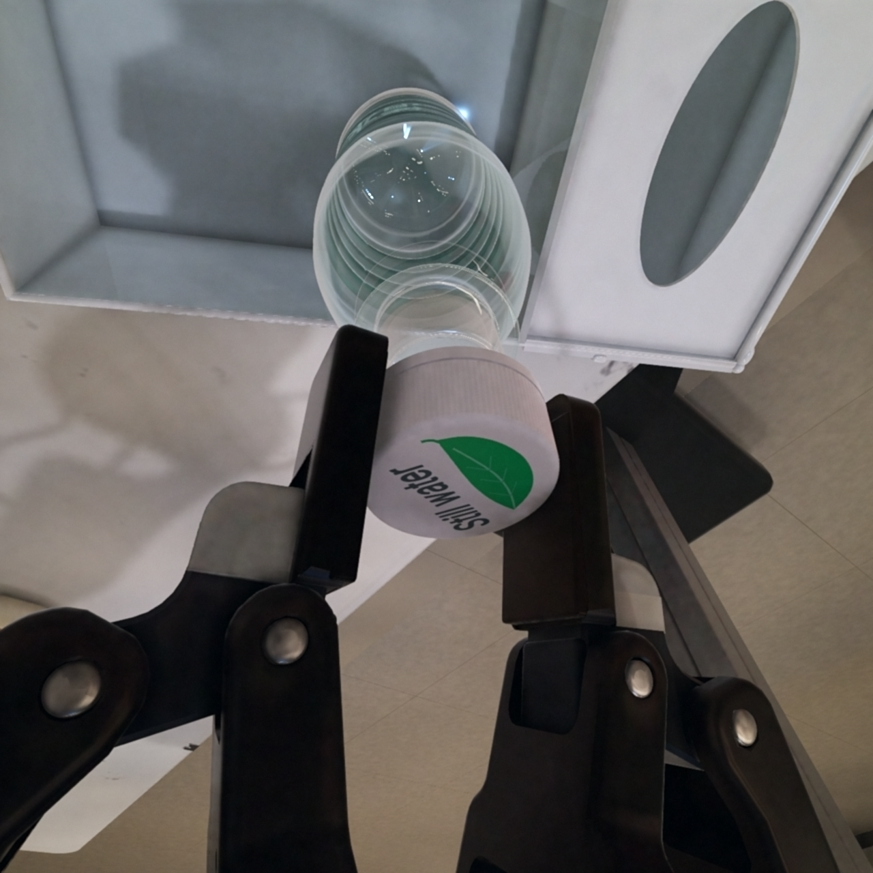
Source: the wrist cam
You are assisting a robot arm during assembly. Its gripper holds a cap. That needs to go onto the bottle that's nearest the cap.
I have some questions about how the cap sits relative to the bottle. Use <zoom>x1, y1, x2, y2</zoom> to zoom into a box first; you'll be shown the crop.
<zoom>320, 240, 610, 530</zoom>
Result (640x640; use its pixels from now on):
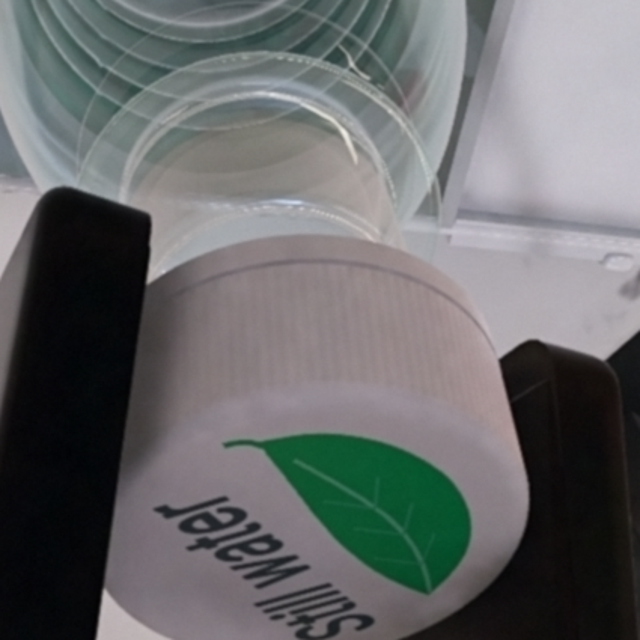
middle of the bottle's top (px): [272, 330]
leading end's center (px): [289, 394]
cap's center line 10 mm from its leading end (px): [302, 490]
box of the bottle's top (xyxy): [119, 193, 423, 449]
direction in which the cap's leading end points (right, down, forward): [-0.08, -0.74, 0.67]
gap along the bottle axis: 7 mm
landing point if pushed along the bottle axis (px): [281, 346]
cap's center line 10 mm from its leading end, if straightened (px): [302, 476]
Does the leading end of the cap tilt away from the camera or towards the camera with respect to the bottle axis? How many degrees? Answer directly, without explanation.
9° towards
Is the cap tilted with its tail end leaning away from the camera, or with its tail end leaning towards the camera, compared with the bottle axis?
away
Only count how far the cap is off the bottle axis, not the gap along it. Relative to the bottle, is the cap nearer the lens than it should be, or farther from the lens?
Farther
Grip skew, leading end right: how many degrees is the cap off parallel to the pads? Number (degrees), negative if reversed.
-1
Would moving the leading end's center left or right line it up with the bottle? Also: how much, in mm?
1 mm left
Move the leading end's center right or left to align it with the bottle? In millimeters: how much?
1 mm left
